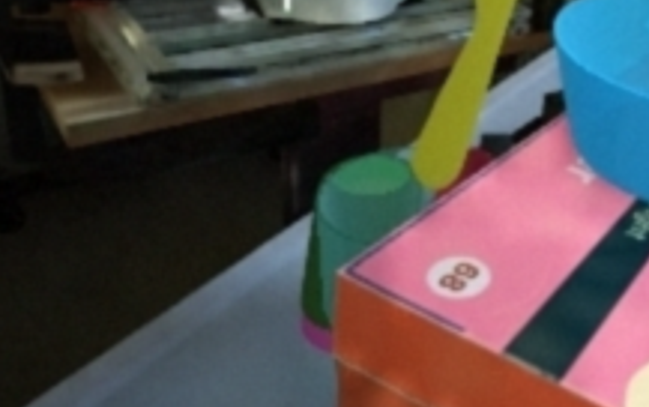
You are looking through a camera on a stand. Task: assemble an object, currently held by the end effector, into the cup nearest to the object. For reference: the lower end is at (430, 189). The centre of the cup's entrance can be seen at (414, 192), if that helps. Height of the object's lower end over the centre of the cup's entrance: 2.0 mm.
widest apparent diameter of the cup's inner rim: 180 px
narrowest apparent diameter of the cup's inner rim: 95 px
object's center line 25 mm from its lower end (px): (446, 144)
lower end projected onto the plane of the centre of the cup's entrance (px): (430, 192)
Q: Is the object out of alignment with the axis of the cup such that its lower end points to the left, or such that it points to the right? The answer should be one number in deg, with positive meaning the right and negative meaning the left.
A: -14.7
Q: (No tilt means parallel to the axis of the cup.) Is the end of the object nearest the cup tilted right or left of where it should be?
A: left
